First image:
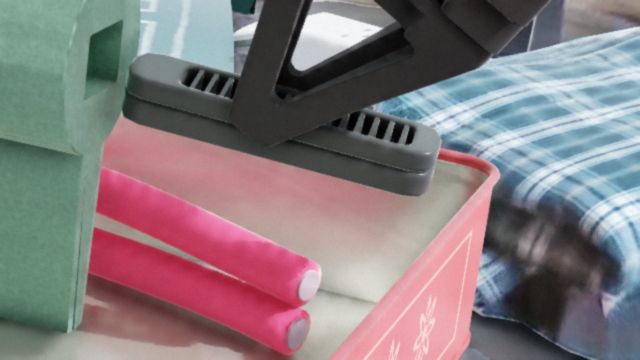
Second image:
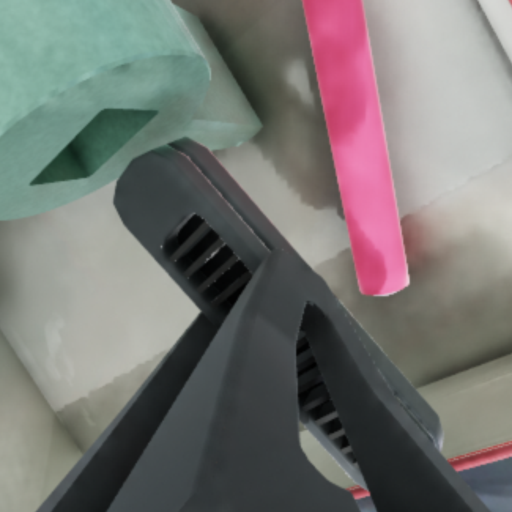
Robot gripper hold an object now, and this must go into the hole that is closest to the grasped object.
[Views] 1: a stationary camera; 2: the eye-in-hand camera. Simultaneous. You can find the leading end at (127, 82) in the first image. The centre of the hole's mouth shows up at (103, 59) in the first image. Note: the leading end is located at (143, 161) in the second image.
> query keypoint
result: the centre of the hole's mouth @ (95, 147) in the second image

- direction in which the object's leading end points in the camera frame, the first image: [-0.96, -0.26, 0.08]
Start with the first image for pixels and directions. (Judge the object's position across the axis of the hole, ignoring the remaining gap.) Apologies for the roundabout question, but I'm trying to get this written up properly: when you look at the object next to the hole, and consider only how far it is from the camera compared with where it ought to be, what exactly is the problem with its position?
It's too far from the camera
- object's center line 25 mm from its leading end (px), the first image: (209, 104)
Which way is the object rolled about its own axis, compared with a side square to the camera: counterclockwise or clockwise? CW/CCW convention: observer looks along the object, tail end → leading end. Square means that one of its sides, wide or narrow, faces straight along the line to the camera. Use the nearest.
counterclockwise
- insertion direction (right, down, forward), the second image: [-0.53, -0.85, -0.07]
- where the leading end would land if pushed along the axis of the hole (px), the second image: (126, 135)
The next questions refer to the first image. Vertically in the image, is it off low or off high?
Low
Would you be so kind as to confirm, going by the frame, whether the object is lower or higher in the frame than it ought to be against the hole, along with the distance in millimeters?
Lower, 5 mm
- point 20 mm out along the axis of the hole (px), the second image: (146, 229)
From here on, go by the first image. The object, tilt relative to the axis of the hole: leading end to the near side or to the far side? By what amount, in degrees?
9° to the near side
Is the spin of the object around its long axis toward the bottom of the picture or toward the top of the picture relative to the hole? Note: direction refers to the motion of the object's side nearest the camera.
down
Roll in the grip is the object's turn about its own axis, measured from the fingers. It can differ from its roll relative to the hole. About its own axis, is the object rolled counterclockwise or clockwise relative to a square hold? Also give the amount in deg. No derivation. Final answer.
4° counterclockwise
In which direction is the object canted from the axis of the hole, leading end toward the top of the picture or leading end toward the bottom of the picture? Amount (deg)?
3° up
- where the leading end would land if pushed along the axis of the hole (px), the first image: (106, 78)
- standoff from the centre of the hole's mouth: 7 mm
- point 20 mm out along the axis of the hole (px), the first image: (167, 72)
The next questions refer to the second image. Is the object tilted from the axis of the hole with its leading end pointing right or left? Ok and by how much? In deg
10° left
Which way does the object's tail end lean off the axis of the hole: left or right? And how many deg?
10° right
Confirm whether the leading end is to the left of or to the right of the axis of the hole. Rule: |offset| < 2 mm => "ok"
right
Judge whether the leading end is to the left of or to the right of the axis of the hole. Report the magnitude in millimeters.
7 mm right
